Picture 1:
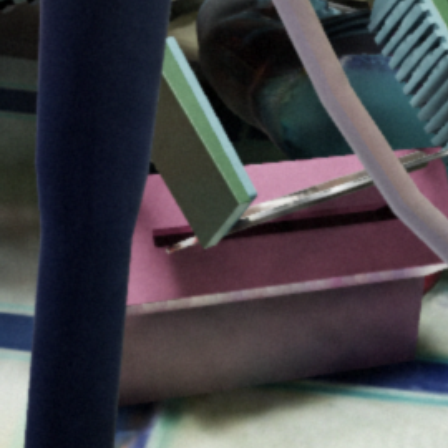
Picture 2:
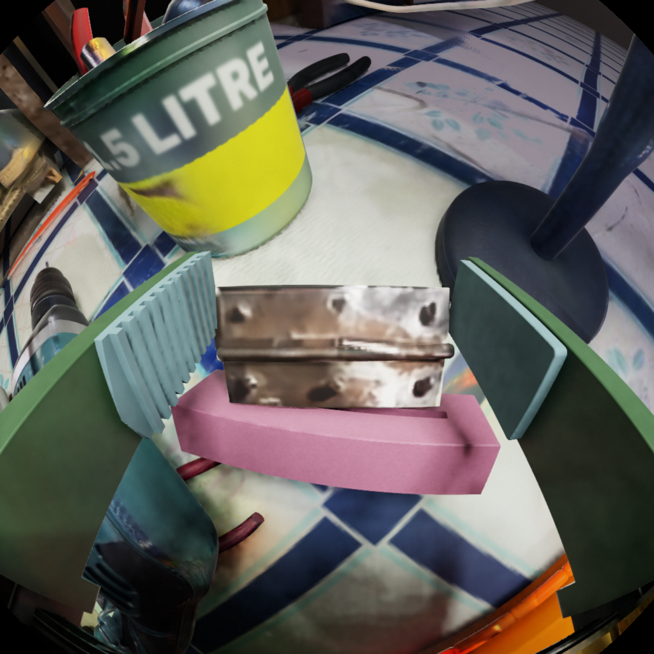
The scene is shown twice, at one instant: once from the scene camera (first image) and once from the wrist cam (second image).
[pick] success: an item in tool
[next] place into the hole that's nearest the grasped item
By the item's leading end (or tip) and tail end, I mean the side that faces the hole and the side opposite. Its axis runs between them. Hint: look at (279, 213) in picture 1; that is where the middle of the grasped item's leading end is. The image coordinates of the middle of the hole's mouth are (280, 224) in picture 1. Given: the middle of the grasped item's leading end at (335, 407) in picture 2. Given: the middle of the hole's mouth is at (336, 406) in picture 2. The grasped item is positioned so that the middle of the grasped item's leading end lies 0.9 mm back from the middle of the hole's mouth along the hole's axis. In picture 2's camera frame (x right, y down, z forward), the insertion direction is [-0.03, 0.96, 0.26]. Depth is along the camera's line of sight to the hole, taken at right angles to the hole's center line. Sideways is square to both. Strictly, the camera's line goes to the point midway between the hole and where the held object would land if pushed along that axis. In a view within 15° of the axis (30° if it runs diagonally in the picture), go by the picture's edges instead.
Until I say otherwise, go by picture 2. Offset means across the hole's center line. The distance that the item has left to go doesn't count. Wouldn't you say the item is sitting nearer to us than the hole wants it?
Yes
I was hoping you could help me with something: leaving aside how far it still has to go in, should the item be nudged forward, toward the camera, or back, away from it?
back
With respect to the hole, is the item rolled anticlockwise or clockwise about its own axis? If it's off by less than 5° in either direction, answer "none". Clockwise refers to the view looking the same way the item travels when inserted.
Anticlockwise
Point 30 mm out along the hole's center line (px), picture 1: (337, 199)
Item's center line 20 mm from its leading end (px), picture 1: (317, 198)
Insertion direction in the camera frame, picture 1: [-0.56, 0.21, 0.80]
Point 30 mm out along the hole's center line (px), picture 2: (340, 318)
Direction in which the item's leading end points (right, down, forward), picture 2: [-0.03, 0.97, 0.25]
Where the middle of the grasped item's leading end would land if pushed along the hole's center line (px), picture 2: (335, 410)
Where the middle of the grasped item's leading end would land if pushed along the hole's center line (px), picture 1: (278, 214)
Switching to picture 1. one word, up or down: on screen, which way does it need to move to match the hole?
down
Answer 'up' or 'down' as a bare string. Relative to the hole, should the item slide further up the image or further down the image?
down
